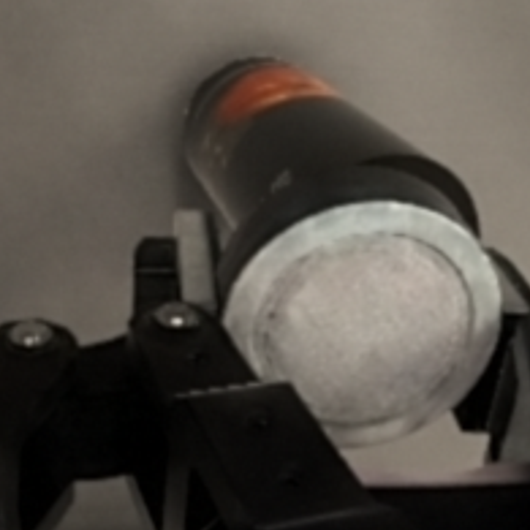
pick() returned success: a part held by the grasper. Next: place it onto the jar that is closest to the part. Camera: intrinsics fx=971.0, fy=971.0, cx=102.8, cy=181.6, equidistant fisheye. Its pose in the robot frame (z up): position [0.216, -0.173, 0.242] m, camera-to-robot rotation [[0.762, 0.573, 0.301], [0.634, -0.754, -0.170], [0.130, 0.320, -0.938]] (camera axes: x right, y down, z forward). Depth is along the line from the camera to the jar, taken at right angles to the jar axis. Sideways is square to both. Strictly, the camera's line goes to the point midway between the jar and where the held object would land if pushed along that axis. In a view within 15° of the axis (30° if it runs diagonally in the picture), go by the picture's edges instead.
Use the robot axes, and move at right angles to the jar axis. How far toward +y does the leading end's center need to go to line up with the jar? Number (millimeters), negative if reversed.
6.1

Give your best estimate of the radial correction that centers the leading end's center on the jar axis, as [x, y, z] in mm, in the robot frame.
[20.7, 6.1, 0.0]

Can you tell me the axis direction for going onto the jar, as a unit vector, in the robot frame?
[0.00, 0.00, -1.00]

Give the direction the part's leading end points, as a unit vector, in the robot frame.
[0.07, 0.17, -0.98]

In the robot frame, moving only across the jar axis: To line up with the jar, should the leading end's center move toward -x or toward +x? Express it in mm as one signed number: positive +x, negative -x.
20.7

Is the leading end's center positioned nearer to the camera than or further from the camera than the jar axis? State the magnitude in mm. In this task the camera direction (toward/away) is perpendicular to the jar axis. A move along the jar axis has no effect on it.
nearer, 19.9 mm

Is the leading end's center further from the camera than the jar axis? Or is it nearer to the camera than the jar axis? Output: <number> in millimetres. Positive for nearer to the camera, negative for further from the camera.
19.9

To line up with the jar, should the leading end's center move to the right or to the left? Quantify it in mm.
right, 8.3 mm

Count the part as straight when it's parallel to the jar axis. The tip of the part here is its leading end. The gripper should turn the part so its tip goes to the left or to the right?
So the tip goes to the left.

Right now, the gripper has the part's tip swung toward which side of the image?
Right
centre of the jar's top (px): (385, 258)
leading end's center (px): (347, 290)
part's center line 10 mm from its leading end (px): (360, 326)
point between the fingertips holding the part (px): (310, 260)
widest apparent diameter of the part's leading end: 268 px
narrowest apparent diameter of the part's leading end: 227 px
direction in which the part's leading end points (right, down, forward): [0.03, -0.40, 0.92]
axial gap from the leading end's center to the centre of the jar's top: 29.4 mm
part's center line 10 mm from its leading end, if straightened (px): (372, 320)
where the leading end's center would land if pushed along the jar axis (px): (288, 220)
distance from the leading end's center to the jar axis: 21.5 mm
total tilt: 10°
